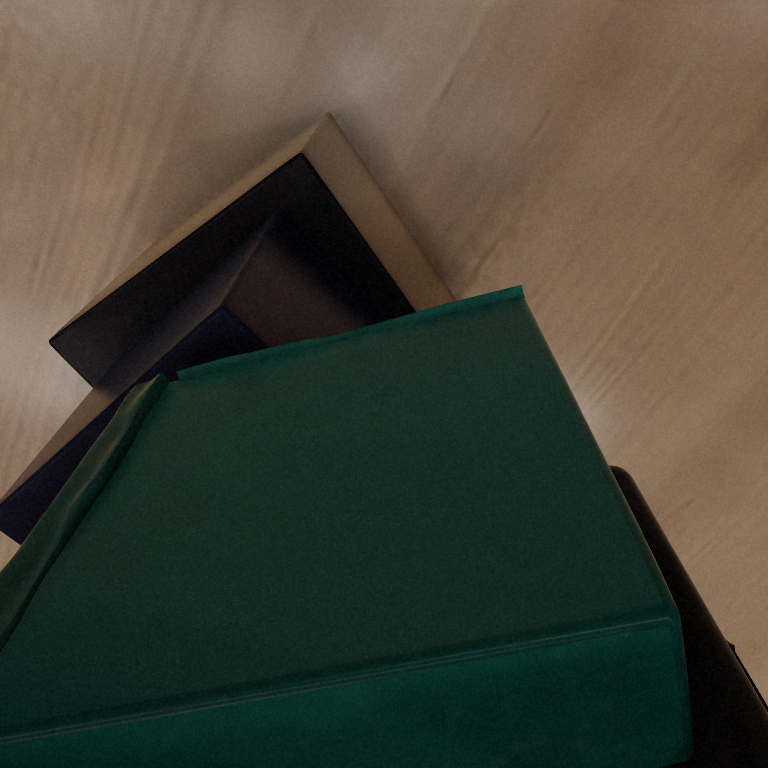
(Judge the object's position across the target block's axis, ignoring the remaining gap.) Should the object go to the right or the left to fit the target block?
It should go to the left.
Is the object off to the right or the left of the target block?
It's off to the right.
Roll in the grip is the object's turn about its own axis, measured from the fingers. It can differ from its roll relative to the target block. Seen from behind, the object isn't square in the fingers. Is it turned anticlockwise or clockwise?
clockwise
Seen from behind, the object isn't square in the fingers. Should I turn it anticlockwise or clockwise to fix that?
anticlockwise
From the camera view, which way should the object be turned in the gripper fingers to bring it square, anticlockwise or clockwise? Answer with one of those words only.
anticlockwise
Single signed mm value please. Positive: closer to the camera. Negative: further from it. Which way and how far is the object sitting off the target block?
16
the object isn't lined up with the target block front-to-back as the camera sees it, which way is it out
forward, toward the camera
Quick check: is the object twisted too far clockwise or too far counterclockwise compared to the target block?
clockwise
